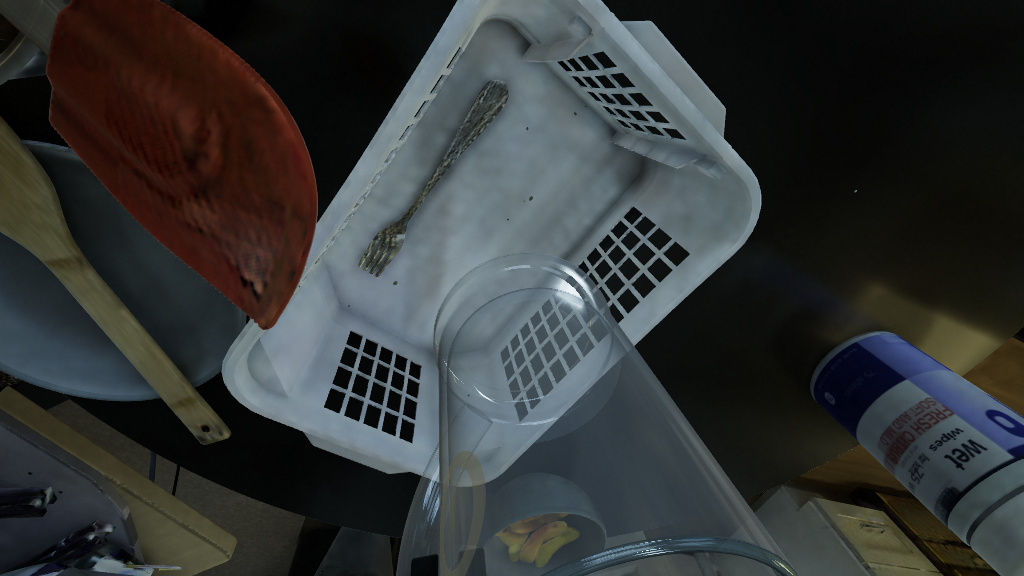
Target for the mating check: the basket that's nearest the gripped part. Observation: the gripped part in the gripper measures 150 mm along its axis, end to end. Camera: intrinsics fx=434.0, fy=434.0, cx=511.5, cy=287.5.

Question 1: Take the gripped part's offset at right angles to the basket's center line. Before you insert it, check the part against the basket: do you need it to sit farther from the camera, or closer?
Closer
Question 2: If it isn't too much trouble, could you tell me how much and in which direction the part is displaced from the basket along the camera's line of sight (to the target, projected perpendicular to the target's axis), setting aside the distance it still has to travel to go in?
12 mm away from the camera
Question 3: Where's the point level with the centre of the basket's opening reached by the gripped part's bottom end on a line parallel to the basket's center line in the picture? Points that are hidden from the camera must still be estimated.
(516, 313)
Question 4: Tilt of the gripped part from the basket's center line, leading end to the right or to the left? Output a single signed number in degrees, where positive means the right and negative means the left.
-1
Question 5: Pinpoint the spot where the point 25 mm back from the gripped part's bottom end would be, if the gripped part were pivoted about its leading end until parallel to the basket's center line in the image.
(529, 361)
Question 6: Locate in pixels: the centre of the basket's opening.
(491, 301)
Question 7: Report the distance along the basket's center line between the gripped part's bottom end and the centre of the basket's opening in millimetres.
18 mm
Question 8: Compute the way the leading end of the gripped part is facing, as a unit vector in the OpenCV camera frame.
[-0.15, -0.43, 0.89]
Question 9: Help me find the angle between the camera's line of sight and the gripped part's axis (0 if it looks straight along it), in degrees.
33
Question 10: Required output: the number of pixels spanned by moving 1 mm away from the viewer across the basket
1.5
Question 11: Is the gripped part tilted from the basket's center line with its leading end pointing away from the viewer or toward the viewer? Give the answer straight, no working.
away
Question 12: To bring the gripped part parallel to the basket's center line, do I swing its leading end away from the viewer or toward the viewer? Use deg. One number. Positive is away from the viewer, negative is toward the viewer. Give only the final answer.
-4
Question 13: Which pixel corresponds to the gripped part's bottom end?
(521, 332)
